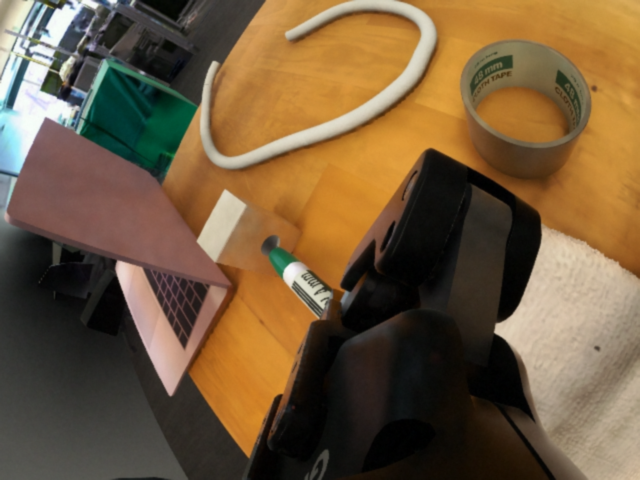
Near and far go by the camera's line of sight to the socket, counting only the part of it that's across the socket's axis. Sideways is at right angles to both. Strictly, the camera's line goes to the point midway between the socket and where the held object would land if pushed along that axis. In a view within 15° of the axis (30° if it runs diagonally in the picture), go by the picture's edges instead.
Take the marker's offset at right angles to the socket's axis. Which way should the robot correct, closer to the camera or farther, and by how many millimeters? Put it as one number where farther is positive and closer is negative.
+1.9 mm
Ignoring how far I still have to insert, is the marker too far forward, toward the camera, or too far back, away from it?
It's too far forward.
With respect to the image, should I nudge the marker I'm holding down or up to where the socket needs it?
up
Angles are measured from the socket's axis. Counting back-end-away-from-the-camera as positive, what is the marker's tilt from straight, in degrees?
-21 degrees
